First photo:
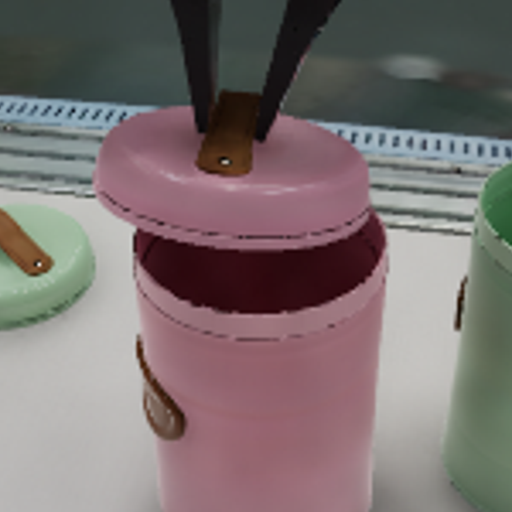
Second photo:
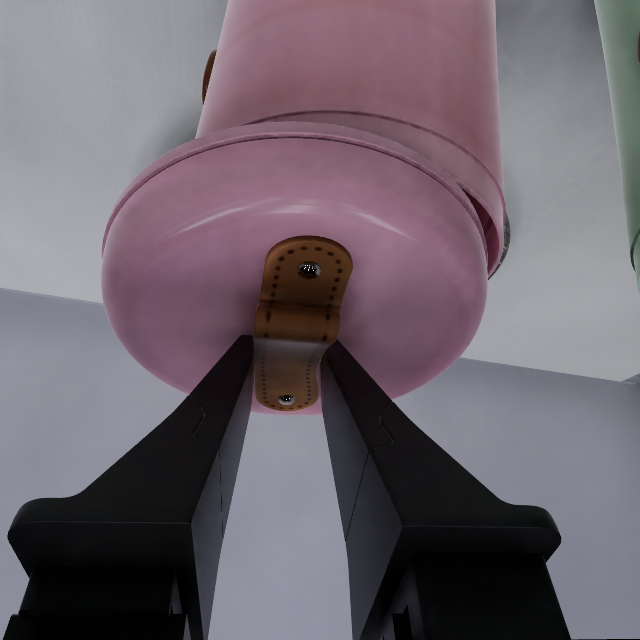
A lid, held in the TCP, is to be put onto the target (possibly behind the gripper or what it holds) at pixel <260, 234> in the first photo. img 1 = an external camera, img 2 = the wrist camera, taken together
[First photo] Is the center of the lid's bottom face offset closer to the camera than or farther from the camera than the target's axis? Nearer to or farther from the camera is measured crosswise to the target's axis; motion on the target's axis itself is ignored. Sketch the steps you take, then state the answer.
The first photo: leading end at (231, 192), target at (260, 234)
The second photo: leading end at (297, 279), target at (338, 254)
Let g be the gap along the axis, d the offset away from the first photo's camera, and s the offset to the right in the first photo
s ≈ -11.4 mm
In the first photo it looks 16.9 mm out along the axis: 0.82 g + 0.58 d + 0.01 s = 16.9
In the second photo it looks 8.8 mm out along the axis: 0.87 g - 0.5 d - 0.03 s = 8.8
Solving: g = 14.7 mm, d = 8.6 mm
Answer: farther

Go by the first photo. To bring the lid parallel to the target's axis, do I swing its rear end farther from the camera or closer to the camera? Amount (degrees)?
12 degrees closer

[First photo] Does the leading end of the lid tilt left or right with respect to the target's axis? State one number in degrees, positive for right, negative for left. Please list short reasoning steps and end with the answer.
Leading end at (231, 192)
30 mm back along its center line: (239, 121)
If it were straight, that would be at (230, 127)
The difference has a component of 8.8 px right
At about 2.55 px/mm, that's 8.8 / 2.55 = 3.5 mm
Its rear end leans asin(3.5 / 30) = 7° that way, so its leading end points left
Answer: -7
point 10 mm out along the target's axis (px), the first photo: (260, 214)
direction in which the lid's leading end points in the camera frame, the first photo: [-0.16, 0.91, 0.37]
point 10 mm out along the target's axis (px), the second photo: (335, 281)
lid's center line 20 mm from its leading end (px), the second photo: (296, 333)
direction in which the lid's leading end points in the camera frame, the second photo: [-0.01, -0.81, 0.58]
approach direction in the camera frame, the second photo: [0.09, -0.91, 0.40]
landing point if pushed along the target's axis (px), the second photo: (302, 238)
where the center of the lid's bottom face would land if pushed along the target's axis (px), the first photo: (232, 223)
